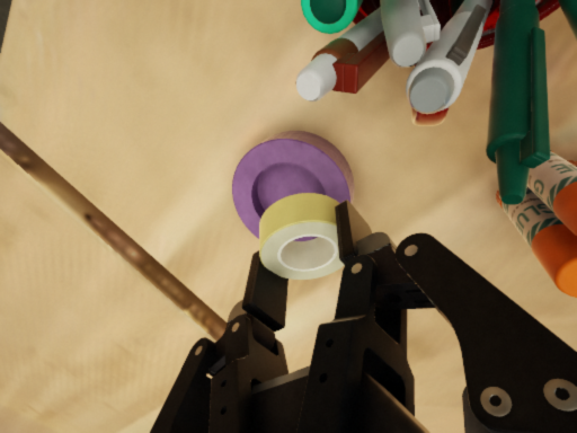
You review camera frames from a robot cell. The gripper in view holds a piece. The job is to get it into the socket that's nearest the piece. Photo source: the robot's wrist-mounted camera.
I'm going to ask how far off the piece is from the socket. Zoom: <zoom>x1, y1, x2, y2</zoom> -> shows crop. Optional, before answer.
<zoom>190, 90, 460, 360</zoom>
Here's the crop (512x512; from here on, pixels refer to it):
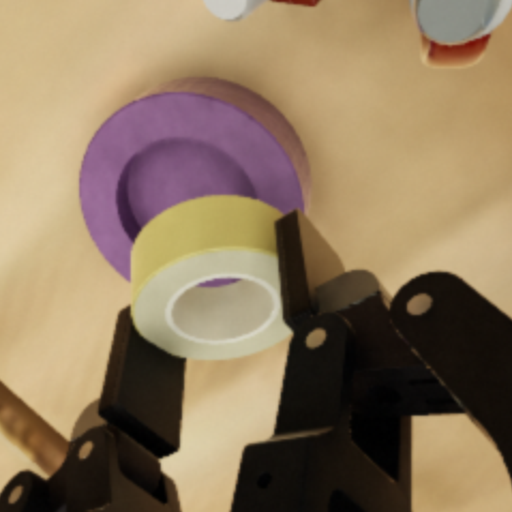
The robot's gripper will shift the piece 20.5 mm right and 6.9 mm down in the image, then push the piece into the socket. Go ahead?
No. That move goes the wrong way. Swing the piece's back end 20° left and 19° up in the image, pivoting on its leading end. Move the piece 20.5 mm left and 6.9 mm down in the image. Then push it straight in.
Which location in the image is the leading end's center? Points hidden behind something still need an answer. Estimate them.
(215, 256)
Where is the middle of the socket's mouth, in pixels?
(185, 209)
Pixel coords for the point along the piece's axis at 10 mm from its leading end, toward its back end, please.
(219, 285)
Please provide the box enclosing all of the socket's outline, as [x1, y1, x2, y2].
[116, 137, 259, 274]
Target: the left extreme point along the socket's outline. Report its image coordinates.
(116, 201)
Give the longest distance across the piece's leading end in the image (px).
169 px
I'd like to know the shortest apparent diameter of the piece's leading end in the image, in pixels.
113 px
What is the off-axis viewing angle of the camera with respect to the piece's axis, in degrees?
48°
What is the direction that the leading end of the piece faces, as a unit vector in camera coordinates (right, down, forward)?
[-0.07, -0.72, 0.69]
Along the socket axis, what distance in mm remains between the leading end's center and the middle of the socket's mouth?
41.8 mm
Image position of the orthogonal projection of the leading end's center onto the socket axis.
(143, 268)
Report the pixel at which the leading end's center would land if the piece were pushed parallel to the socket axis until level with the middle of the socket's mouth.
(245, 197)
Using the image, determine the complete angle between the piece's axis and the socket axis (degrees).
28°
